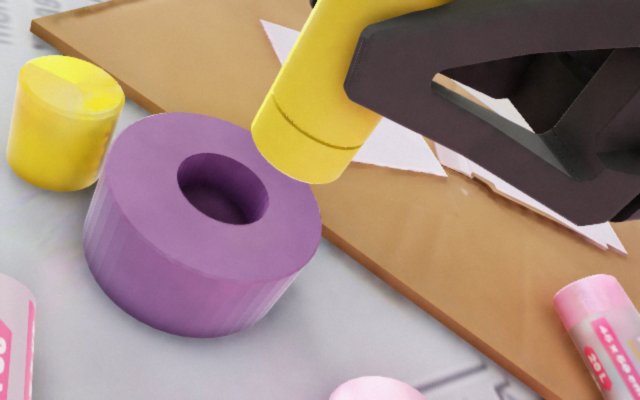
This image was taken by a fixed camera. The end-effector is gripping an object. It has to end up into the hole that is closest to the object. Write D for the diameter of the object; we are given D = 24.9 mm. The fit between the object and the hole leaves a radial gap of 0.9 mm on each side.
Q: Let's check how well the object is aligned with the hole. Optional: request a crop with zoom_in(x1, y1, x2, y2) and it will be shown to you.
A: zoom_in(50, 0, 430, 380)
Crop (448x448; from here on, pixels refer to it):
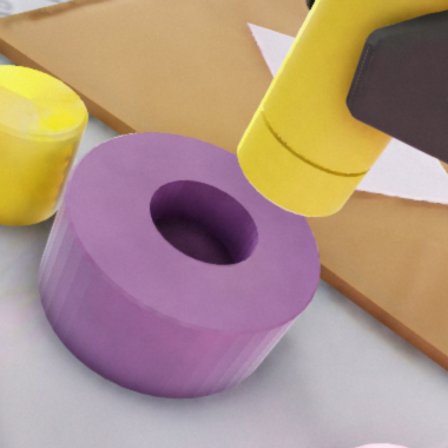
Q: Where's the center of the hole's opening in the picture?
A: (206, 220)
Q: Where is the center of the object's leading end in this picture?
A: (291, 175)
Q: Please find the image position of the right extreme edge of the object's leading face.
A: (341, 205)
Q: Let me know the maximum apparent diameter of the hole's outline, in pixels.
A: 116 px
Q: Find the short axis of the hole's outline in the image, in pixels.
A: 74 px
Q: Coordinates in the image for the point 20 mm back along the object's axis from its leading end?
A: (339, 100)
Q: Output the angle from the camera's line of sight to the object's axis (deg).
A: 56°
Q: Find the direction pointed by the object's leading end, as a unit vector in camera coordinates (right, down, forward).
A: [-0.48, 0.64, 0.60]
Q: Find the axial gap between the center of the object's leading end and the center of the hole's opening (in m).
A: 0.025 m
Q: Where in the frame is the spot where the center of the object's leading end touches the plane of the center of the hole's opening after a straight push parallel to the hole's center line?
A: (242, 250)
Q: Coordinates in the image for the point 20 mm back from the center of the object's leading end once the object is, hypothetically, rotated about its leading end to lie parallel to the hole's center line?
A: (340, 99)
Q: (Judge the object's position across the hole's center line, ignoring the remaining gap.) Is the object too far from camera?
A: No
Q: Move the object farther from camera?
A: Yes
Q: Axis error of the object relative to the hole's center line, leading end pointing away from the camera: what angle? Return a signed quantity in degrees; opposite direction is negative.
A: +1
